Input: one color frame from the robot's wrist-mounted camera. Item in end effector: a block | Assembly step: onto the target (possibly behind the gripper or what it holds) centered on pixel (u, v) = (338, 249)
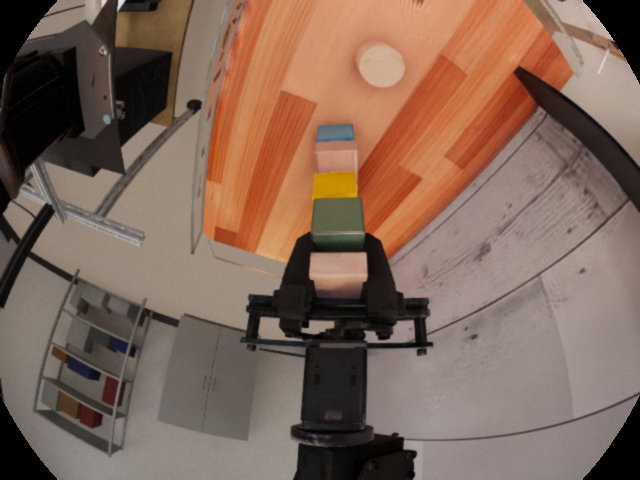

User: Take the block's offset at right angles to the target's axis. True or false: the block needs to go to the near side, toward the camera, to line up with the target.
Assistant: True
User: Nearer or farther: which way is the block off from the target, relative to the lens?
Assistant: Farther
